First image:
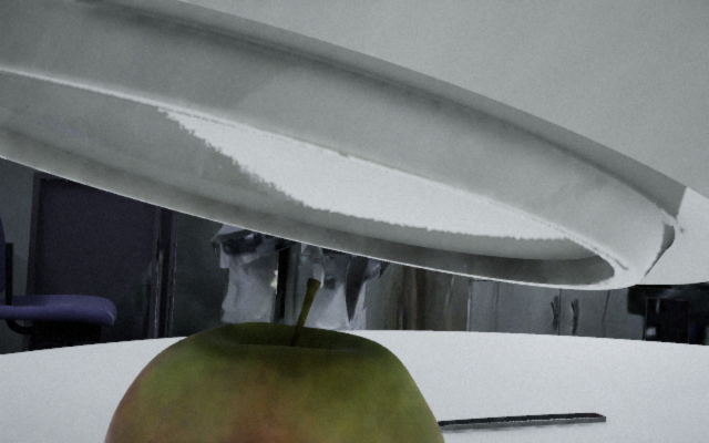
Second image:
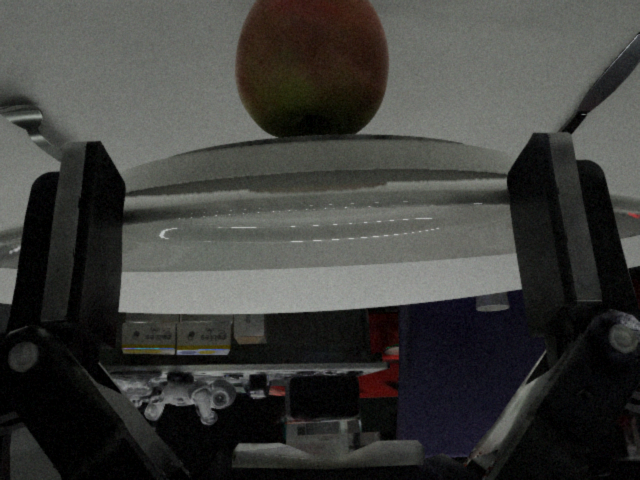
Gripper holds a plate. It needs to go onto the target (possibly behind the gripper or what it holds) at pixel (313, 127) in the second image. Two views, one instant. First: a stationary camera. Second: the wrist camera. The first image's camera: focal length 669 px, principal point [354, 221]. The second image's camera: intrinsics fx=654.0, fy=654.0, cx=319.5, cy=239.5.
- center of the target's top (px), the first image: [285, 339]
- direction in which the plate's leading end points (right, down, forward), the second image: [-0.05, -1.00, 0.09]
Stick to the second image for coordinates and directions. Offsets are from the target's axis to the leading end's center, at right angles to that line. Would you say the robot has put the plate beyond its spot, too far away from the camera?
No
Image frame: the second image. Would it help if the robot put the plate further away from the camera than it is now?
Yes
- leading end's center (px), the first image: [257, 207]
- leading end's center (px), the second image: [315, 177]
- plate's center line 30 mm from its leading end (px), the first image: [294, 62]
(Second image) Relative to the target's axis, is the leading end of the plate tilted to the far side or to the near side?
near side
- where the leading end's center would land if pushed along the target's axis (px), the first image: [249, 339]
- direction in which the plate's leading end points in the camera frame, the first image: [-0.23, 0.97, -0.12]
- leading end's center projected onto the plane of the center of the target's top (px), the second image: [312, 120]
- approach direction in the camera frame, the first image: [-0.05, 1.00, -0.04]
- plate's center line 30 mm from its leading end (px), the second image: [319, 250]
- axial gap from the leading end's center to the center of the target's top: 0.0257 m
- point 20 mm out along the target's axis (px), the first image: [291, 238]
